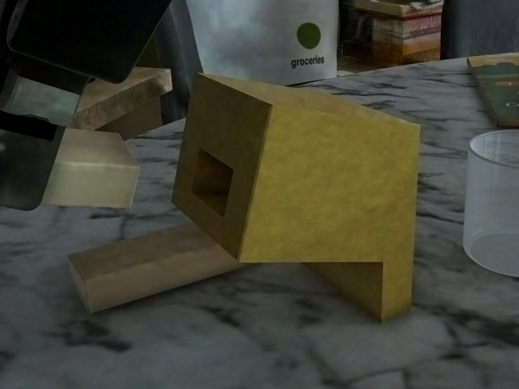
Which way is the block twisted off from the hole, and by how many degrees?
Clockwise, 11°
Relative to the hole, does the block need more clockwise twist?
No.
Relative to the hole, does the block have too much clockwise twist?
Yes.
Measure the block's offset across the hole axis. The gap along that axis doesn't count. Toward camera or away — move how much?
10.3 mm toward the camera.
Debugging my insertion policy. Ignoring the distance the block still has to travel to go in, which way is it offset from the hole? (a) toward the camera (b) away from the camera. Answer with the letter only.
b
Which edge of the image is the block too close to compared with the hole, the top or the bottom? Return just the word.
top
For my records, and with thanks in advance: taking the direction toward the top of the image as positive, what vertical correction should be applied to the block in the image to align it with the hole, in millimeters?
-1.9 mm
